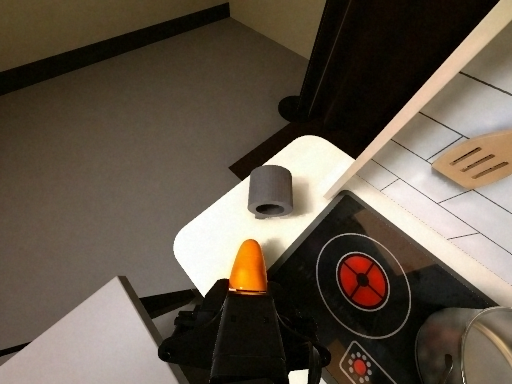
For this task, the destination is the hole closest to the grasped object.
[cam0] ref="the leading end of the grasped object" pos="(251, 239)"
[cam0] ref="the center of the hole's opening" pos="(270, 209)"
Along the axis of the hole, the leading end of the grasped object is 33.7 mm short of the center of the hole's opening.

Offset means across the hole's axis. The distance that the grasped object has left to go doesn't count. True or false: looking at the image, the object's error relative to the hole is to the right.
False
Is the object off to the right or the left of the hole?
It's off to the left.
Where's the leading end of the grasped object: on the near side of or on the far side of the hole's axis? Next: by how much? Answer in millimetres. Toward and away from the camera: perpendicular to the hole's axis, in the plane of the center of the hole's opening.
Can't tell exactly from this view: somewhere between 4.0 mm to the near side and 10.0 mm to the far side. I'd look again from closer, or from another side.
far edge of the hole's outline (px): (269, 214)
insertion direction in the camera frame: [0.05, -0.89, 0.45]
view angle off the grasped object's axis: 78.8 deg
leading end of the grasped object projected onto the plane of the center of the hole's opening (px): (253, 209)
